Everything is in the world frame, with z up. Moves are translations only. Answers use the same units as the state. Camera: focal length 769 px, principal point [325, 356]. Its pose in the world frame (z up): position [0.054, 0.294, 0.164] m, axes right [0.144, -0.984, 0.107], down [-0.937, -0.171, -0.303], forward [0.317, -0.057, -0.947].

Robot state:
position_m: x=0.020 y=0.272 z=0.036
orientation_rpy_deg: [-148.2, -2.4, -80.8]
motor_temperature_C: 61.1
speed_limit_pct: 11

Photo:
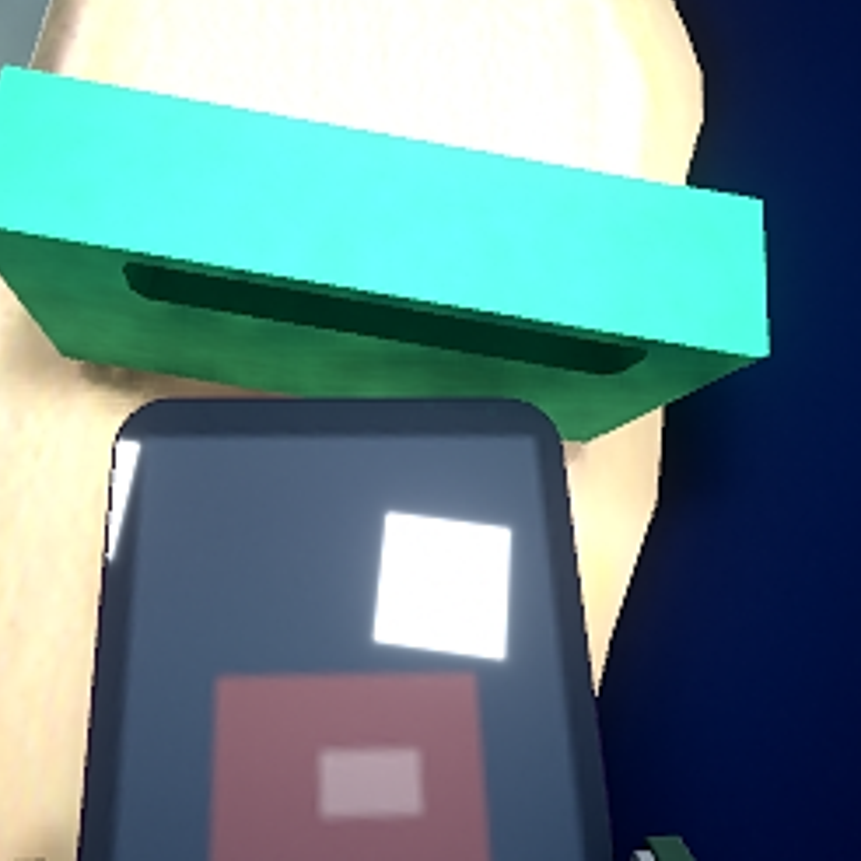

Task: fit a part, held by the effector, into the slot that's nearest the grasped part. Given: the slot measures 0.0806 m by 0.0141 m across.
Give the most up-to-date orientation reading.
[-148.2, -2.4, -80.8]
